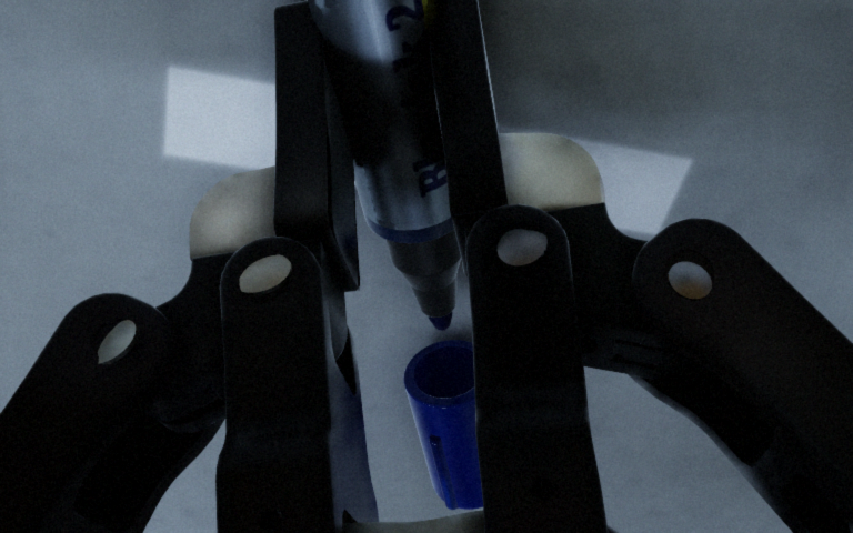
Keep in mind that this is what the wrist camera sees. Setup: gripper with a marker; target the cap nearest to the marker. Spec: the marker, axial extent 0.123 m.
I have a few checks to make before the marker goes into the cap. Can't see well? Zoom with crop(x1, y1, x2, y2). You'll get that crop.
crop(290, 230, 580, 520)
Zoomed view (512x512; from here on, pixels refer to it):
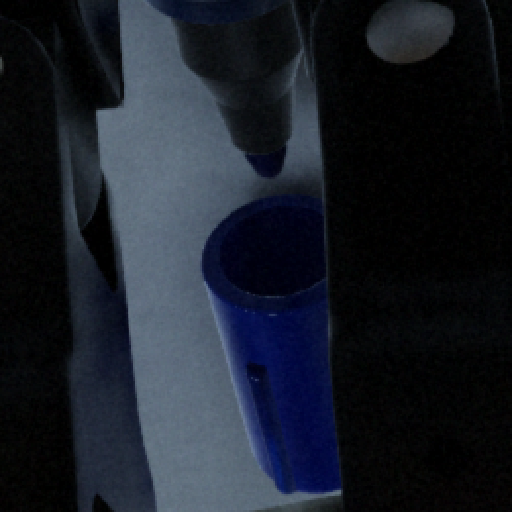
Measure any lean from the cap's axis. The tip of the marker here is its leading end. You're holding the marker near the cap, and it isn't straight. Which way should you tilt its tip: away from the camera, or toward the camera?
toward
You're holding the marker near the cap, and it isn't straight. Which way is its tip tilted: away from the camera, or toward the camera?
away
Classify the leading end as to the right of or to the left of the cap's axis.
Right
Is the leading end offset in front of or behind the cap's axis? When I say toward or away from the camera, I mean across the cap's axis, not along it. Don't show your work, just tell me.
Behind
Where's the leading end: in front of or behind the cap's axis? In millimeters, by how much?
Behind, 2.3 mm
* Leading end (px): (270, 174)
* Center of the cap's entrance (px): (280, 250)
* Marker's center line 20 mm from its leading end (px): (243, 41)
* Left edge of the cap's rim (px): (219, 263)
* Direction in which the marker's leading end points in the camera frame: [0.15, 0.70, 0.70]
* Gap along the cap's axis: 9.2 mm
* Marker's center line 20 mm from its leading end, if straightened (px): (240, 31)
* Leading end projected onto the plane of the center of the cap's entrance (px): (283, 233)
